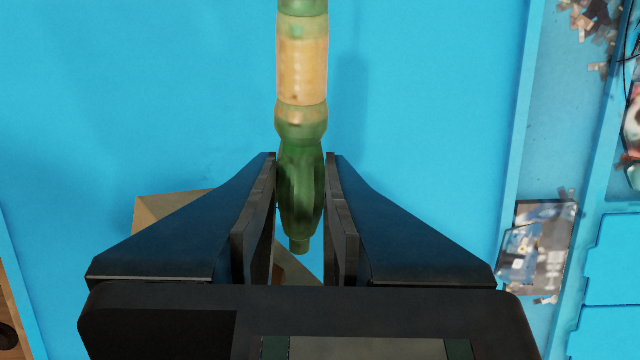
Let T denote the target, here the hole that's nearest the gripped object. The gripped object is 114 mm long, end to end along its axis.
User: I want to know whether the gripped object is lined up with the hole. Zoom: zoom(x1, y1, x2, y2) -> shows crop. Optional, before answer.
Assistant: zoom(120, 0, 450, 330)
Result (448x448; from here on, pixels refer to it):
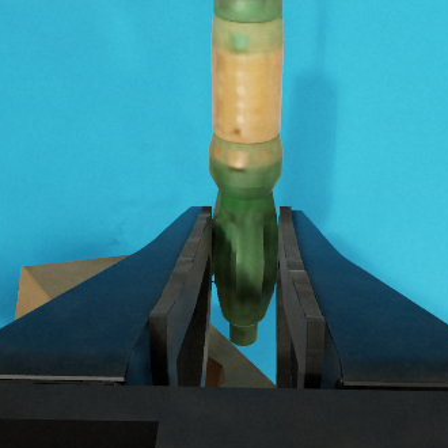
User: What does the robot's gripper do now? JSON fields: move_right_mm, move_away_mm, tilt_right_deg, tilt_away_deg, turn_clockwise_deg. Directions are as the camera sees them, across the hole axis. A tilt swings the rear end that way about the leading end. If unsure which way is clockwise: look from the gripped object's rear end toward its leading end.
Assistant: {"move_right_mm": -10.1, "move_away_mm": -1.4, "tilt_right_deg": 12, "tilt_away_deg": 9, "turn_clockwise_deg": 0}
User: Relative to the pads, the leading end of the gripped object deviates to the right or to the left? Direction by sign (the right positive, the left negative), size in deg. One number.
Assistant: 0.0
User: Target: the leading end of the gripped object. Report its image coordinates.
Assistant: (243, 337)
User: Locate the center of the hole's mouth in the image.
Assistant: (191, 370)
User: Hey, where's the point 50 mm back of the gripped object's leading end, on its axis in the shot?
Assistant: (246, 148)
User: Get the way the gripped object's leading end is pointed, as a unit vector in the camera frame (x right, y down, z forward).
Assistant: [-0.03, 0.84, 0.54]
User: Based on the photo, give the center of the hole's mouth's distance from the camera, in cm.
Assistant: 17.8 cm
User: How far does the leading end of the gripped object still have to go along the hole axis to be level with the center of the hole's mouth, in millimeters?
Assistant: 11.9 mm
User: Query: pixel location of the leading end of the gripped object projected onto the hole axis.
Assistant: (202, 330)
